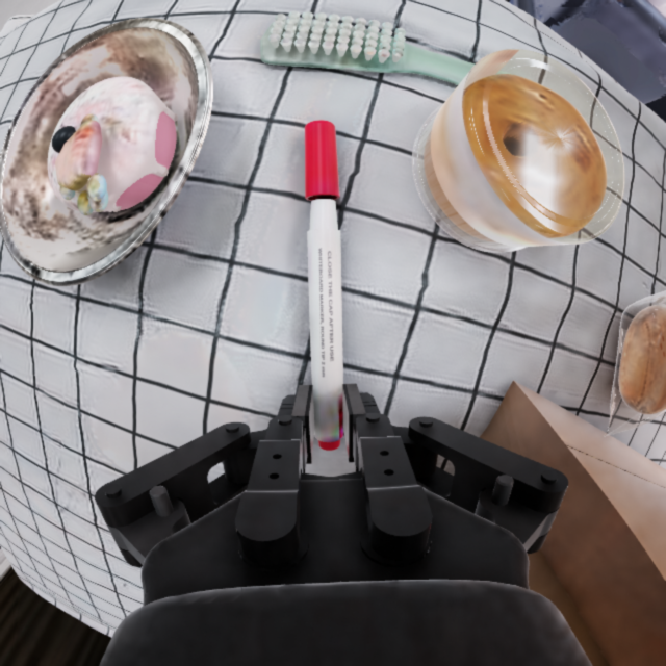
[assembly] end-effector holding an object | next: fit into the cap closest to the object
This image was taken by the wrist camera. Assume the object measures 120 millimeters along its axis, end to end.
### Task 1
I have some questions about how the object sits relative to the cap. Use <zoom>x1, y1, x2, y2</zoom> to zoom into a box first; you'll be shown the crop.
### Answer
<zoom>250, 170, 370, 290</zoom>
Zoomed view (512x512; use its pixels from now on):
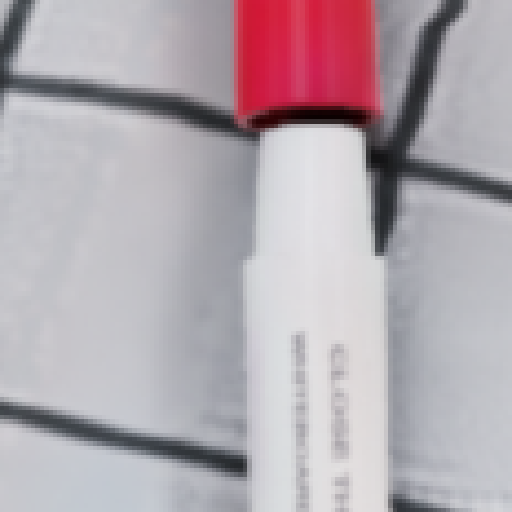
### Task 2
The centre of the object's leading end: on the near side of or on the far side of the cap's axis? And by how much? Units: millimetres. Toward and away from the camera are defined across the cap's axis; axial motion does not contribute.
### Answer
Can't tell exactly from this view: probably between 9 mm to the near side and 1 mm to the far side. I'd look again from closer, or from another side.
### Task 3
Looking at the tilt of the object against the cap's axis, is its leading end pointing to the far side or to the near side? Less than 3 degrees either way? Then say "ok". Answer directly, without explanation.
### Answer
ok
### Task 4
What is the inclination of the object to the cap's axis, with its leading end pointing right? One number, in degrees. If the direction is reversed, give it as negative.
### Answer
1.0
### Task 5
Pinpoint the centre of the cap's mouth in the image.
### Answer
[308, 120]
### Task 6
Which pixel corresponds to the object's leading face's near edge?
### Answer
[311, 122]
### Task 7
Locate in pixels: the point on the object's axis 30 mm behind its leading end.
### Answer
[317, 408]
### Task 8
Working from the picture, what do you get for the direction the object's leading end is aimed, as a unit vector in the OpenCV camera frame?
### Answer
[-0.02, -0.98, -0.18]
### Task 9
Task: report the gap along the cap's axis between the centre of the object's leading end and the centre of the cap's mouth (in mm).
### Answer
2 mm
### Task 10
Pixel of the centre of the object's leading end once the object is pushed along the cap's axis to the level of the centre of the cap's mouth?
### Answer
[311, 116]
